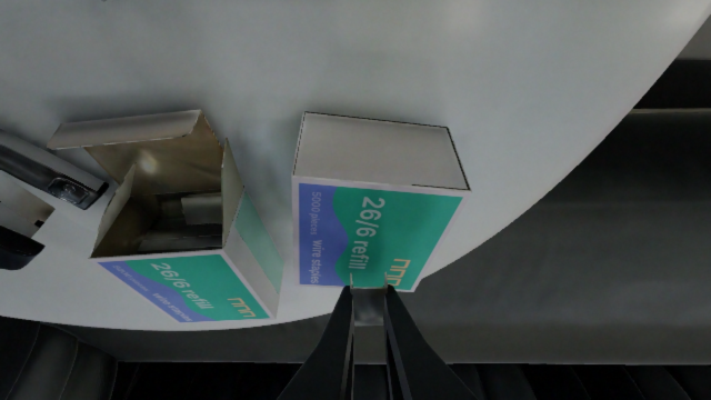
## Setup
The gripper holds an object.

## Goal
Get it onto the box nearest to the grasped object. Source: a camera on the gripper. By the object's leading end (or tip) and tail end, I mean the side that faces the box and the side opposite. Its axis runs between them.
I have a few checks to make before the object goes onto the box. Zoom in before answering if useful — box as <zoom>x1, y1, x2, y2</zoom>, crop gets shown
<zoom>200, 70, 530, 400</zoom>
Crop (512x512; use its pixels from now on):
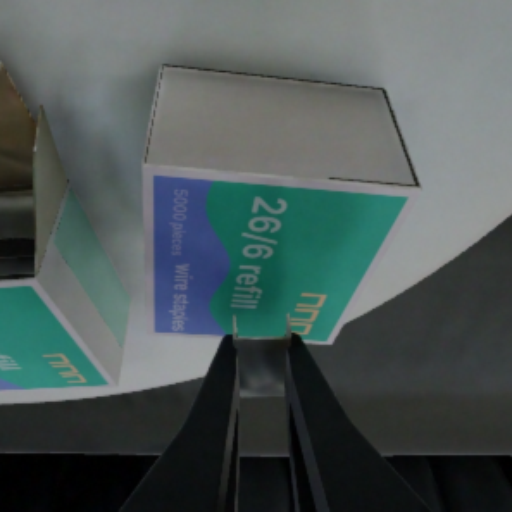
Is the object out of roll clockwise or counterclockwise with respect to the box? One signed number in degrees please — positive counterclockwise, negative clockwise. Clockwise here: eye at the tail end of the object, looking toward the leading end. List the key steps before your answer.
Across its leading end, its midline runs from (235, 347) to (286, 346)
Matched to the box, that would run from (235, 345) to (286, 348)
So it's rolled about 9° counterclockwise
Final answer: 9
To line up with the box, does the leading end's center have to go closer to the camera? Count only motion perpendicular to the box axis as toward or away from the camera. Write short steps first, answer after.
Leading end at (261, 346), box at (259, 276)
Gap along the axis ≈ 10.6 mm
Pushed straight on, it lands at (259, 307)
Its miss has a component of 31.3 px farther from the camera
Scale that way ≈ 2.17 px/mm
Offset = 31.3 / 2.17 = 14.4 mm
Final answer: Yes
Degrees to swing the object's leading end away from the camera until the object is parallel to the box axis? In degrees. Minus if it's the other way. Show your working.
If it were straight, the object would be seen about 65° from end-on
It's seen about 63° from end-on
Its tail end leans 65 - 63 = 2° closer to the camera, so its leading end points farther from the camera
Final answer: -2
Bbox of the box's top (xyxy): [139, 164, 426, 345]
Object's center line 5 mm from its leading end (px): (262, 366)
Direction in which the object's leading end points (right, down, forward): [-0.01, -0.72, 0.70]
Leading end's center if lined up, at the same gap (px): (260, 317)
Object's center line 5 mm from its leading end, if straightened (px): (262, 367)
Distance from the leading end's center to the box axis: 14.4 mm
